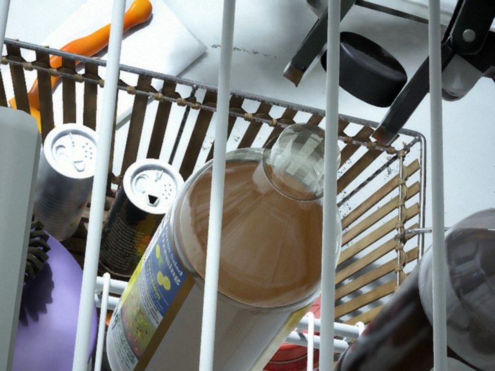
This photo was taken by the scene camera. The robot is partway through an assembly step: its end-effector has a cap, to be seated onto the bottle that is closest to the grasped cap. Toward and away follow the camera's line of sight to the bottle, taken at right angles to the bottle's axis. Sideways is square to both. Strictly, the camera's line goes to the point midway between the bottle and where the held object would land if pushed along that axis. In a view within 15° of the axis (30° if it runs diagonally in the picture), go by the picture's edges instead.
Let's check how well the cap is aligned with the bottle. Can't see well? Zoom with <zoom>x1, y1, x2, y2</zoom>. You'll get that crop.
<zoom>240, 0, 450, 210</zoom>
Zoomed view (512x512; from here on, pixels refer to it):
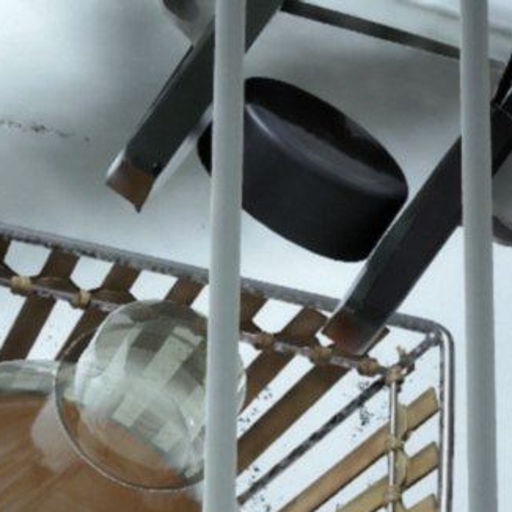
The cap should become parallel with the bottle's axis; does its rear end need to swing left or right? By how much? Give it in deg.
left, 2°
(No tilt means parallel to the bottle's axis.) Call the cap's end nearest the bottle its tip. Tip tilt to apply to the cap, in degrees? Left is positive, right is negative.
-2°
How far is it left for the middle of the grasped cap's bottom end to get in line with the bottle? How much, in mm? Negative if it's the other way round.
0.5
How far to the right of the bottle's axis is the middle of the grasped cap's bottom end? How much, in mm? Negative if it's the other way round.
0.5
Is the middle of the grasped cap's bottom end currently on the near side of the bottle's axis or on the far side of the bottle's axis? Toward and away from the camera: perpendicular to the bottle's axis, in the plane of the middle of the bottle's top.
far side
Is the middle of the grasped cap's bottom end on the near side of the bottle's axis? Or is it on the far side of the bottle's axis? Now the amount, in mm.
far side, 13.3 mm
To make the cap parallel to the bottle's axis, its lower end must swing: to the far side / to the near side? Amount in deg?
far side, 31°
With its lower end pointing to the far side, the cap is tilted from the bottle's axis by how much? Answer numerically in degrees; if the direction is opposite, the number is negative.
-31
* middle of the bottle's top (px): (172, 365)
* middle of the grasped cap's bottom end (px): (283, 198)
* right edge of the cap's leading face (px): (369, 257)
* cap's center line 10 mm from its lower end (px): (320, 144)
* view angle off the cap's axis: 71°
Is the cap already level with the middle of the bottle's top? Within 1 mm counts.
no
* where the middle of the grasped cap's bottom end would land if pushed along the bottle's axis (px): (212, 308)
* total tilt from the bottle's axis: 31°
